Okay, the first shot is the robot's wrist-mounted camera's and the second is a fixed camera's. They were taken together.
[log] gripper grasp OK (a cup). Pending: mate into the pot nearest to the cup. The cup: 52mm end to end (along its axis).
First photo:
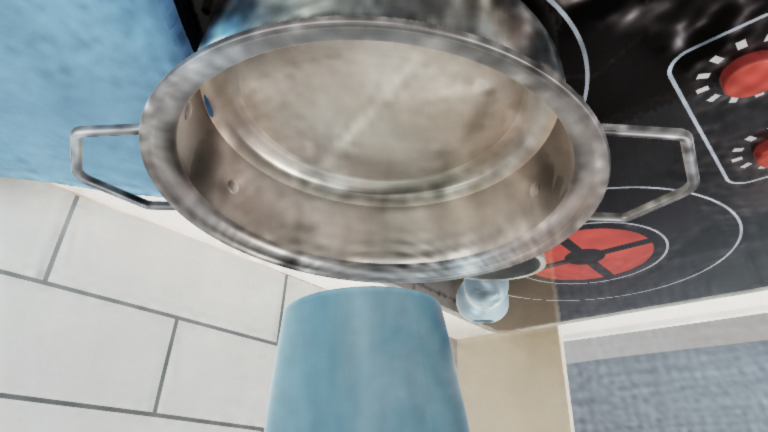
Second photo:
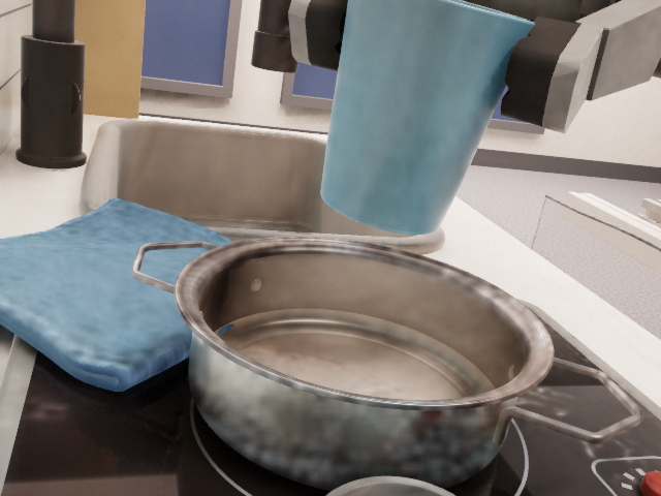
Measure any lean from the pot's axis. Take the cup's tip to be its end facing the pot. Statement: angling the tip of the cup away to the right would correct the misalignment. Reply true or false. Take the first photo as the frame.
true
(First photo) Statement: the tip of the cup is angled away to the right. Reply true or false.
false
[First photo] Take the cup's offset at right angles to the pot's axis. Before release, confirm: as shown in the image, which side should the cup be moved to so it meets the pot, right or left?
Left
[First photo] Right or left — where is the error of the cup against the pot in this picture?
Right
